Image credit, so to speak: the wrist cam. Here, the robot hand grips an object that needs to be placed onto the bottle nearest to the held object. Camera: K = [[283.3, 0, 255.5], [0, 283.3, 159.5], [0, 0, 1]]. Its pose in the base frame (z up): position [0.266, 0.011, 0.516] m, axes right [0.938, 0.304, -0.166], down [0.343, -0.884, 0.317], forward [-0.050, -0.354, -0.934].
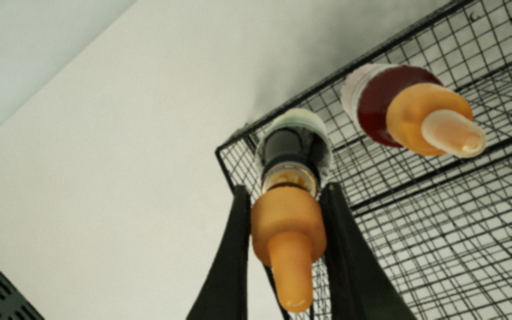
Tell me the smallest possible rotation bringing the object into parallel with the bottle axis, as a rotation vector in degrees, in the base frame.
[-8, -12, 0]
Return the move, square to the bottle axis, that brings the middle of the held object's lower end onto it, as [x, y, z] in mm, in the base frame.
[0.4, -0.2, 0.0]
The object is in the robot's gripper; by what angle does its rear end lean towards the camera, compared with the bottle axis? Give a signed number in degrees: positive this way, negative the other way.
-10.1
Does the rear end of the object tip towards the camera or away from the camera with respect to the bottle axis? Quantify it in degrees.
Away, 10.1°
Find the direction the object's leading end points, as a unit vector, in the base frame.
[-0.20, 0.13, -0.97]
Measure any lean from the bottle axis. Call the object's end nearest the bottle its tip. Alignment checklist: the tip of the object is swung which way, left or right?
left
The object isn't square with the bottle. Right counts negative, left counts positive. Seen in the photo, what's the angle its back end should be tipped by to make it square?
9.5°
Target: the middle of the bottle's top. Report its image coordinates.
[287, 205]
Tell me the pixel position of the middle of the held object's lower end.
[285, 215]
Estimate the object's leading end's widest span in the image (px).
70 px
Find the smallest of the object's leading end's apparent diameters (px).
54 px
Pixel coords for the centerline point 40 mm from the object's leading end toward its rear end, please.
[294, 293]
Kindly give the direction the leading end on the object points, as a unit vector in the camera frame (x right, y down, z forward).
[0.01, -0.49, 0.87]
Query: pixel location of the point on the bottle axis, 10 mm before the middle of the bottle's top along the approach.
[286, 216]
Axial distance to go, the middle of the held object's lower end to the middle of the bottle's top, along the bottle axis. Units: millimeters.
9.6 mm
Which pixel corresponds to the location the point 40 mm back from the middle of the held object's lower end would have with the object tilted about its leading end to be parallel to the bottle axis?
[277, 275]
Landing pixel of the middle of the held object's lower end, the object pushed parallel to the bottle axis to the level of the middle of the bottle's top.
[286, 205]
